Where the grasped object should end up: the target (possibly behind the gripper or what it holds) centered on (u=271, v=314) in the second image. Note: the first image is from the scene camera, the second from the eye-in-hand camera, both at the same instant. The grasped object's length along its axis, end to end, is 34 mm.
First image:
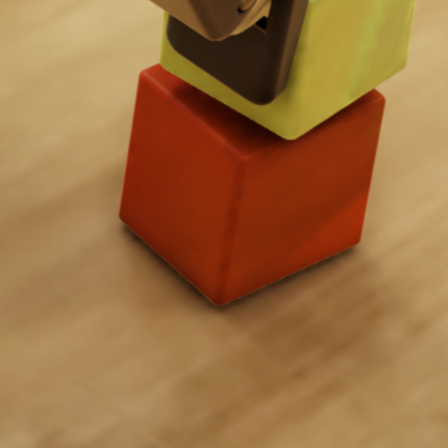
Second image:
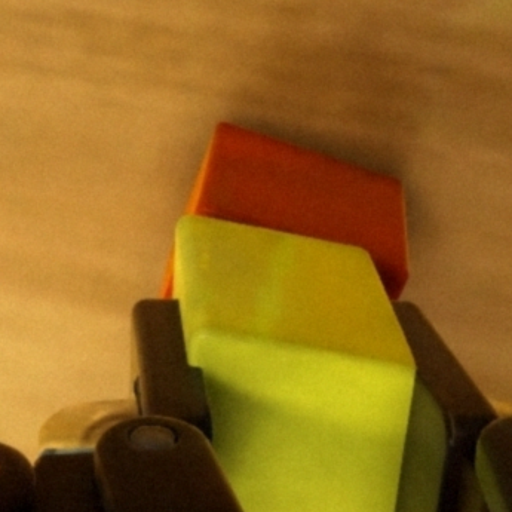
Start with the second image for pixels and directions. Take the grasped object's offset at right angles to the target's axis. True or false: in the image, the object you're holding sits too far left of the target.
True
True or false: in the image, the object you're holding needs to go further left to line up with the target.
False
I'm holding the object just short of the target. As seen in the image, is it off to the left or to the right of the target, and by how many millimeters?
To the left, 1 mm
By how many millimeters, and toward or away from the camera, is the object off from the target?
3 mm toward the camera.
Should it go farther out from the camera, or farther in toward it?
Farther out from the camera, 3 mm.
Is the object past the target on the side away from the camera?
No
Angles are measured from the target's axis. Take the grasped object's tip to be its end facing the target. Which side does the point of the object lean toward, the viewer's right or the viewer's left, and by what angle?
The viewer's left, 10°
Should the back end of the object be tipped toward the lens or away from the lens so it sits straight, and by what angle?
Away from the lens, 3°
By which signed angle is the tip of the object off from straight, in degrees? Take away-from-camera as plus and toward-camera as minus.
+3°
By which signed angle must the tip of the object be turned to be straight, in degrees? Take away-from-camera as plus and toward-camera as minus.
-3°
